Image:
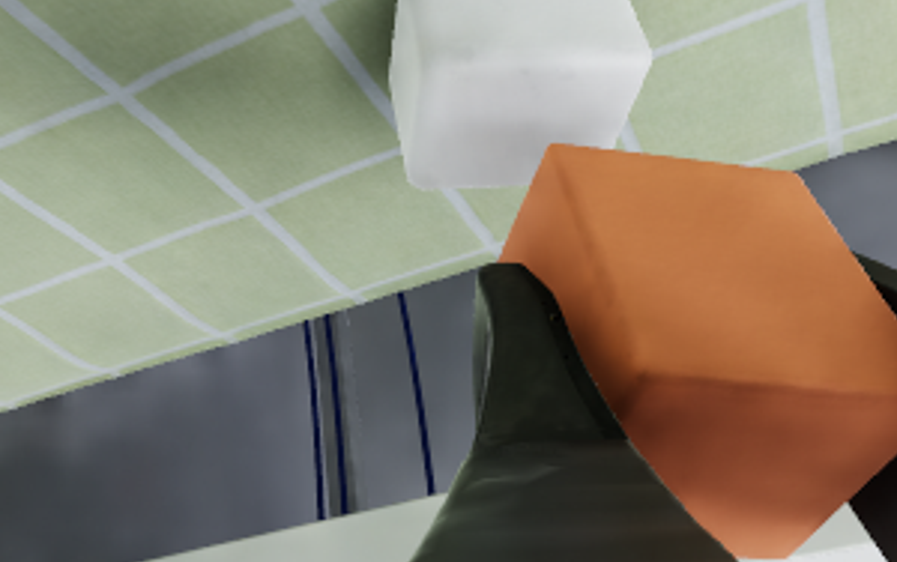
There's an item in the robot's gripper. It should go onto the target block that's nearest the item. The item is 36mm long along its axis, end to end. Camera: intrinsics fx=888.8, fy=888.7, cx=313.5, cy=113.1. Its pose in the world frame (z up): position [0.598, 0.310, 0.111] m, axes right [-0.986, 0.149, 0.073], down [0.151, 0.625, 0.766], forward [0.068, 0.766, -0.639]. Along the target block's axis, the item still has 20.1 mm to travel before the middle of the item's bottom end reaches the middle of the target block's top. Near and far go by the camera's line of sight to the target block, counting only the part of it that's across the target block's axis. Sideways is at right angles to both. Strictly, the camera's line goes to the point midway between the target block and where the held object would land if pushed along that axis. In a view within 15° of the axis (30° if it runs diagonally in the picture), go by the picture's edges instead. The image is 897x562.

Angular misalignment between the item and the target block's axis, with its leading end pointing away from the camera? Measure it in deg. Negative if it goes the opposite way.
12.0

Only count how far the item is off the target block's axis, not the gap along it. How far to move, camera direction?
5.0 mm toward the camera.
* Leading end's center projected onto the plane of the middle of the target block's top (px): x=585, y=135
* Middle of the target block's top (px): x=524, y=134

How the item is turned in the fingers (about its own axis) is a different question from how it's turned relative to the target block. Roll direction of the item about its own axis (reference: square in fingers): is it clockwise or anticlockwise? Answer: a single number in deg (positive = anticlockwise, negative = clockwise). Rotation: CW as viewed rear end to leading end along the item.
-11.7
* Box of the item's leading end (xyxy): [470, 137, 798, 333]

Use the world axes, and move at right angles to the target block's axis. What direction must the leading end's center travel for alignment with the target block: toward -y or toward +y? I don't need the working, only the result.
-y

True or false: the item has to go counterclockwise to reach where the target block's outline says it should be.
True.

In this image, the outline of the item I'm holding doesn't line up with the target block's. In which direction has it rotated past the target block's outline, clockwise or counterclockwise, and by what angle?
Clockwise, 9.7°.
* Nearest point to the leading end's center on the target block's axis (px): x=556, y=245

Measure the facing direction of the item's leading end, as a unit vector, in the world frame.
[-0.01, 0.21, -0.98]

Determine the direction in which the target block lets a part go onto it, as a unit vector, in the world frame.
[0.00, 0.00, -1.00]
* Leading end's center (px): x=623, y=245

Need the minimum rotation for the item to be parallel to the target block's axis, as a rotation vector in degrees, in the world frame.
[-12, 0, 0]
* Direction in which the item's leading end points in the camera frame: [-0.03, -0.62, 0.79]
